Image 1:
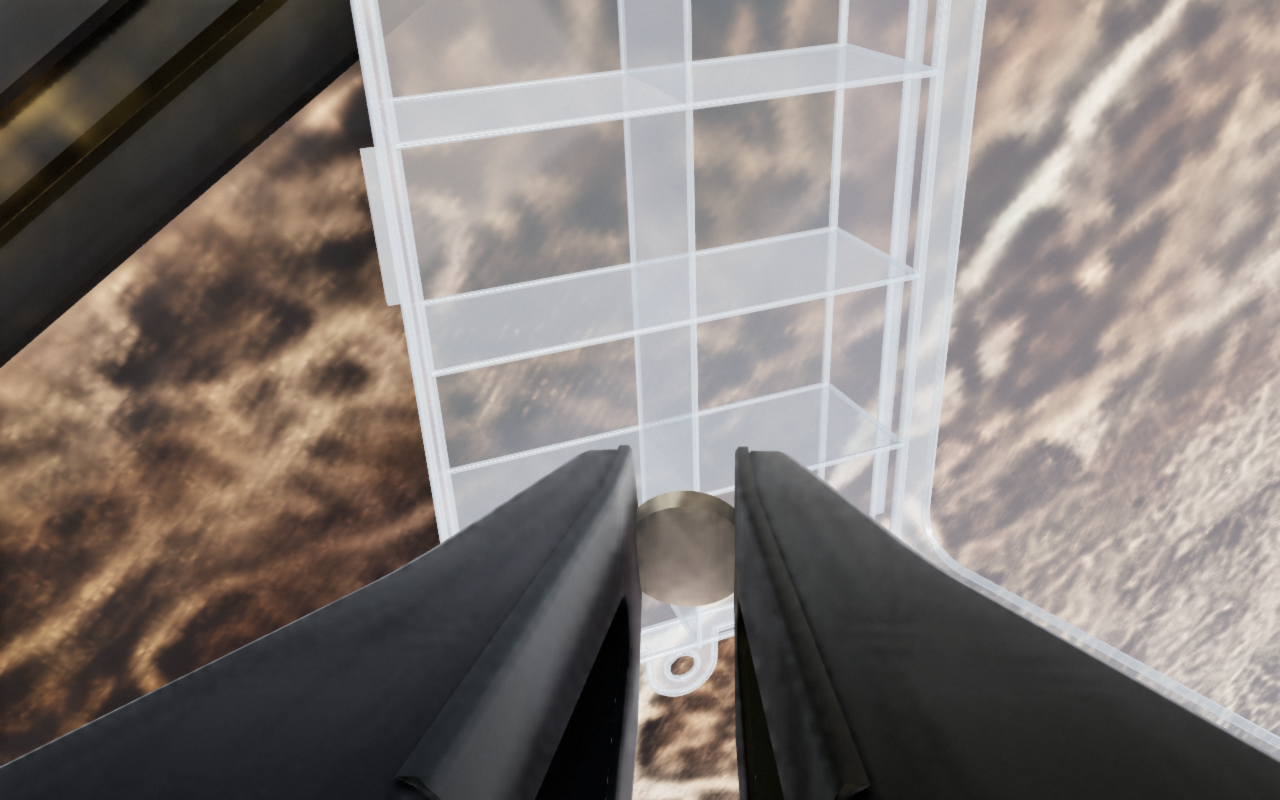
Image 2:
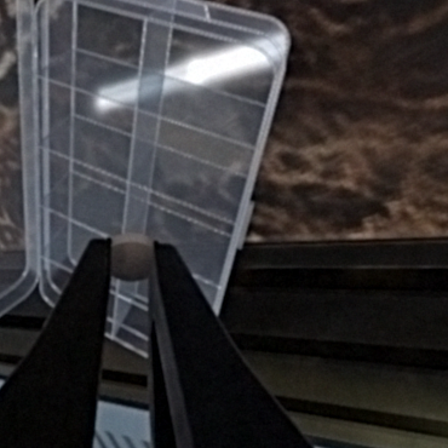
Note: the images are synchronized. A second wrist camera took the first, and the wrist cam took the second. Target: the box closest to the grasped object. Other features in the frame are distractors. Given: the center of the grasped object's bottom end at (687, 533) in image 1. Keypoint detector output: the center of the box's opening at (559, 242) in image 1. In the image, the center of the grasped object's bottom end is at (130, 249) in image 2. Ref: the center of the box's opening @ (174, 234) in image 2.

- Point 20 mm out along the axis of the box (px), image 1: (624, 309)
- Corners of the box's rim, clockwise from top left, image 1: (400, 149), (685, 110), (690, 318), (435, 370)
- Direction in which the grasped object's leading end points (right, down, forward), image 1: [0.08, -0.53, 0.84]
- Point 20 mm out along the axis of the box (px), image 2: (146, 289)
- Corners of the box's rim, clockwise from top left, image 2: (129, 183), (234, 224), (219, 284), (123, 241)
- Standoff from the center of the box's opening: 27.3 mm
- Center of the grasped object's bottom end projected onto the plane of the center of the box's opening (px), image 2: (174, 175)
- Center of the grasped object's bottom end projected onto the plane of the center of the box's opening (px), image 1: (595, 407)

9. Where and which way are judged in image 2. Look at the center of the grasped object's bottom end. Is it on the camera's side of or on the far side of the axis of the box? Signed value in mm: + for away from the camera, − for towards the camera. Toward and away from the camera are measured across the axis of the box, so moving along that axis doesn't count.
-19.6

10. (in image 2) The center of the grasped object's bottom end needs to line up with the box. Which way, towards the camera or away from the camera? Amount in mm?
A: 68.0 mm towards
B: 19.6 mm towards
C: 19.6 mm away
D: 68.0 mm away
C

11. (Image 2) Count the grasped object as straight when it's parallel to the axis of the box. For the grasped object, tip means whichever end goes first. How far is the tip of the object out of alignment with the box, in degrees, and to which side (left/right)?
24 degrees, left

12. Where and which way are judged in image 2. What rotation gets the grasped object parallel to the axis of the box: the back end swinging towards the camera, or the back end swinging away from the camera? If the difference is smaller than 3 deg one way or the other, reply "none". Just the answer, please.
Away

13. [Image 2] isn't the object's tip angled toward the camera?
no

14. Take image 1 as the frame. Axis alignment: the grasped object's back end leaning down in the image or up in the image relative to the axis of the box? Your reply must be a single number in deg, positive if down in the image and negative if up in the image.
4

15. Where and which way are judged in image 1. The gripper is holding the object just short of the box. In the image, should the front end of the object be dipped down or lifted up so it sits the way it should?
down

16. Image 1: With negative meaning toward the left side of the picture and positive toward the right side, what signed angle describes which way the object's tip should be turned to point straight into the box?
-26°

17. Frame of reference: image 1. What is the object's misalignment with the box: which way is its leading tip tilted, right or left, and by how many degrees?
Right, 26 degrees

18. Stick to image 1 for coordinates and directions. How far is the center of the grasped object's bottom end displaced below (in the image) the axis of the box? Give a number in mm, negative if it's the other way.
20.7

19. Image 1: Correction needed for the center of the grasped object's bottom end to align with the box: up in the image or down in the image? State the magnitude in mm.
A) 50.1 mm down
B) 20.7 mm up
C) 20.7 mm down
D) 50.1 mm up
B

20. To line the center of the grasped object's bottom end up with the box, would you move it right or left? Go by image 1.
Left

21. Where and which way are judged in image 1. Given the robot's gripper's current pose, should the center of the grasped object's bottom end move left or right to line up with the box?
Left
